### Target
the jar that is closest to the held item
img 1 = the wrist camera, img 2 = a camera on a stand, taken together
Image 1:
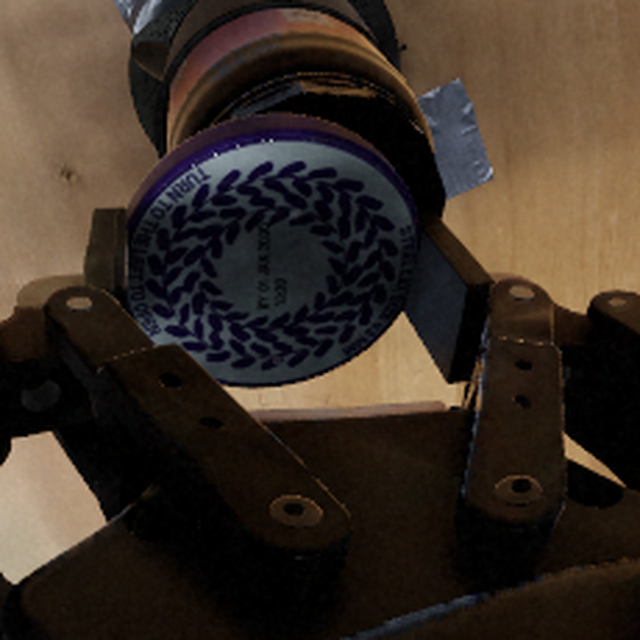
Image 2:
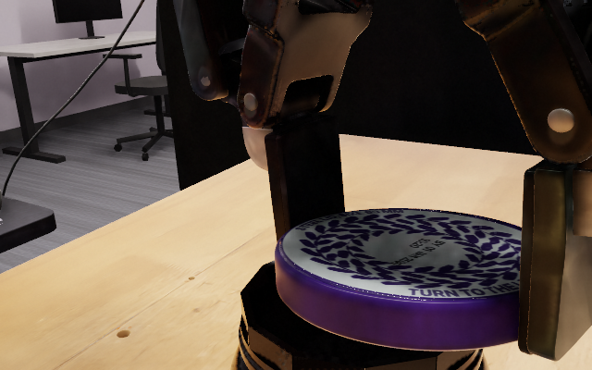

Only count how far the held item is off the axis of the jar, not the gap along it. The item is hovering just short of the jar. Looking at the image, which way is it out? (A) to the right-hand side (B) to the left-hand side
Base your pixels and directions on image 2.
A
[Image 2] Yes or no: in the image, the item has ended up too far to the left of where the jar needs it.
No
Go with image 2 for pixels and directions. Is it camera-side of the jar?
Yes.
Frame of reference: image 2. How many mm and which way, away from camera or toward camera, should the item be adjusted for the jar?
2.7 mm away from the camera.
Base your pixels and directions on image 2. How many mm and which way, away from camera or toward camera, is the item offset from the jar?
2.7 mm toward the camera.
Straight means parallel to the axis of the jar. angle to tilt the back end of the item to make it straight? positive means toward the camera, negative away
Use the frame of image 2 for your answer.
+6°
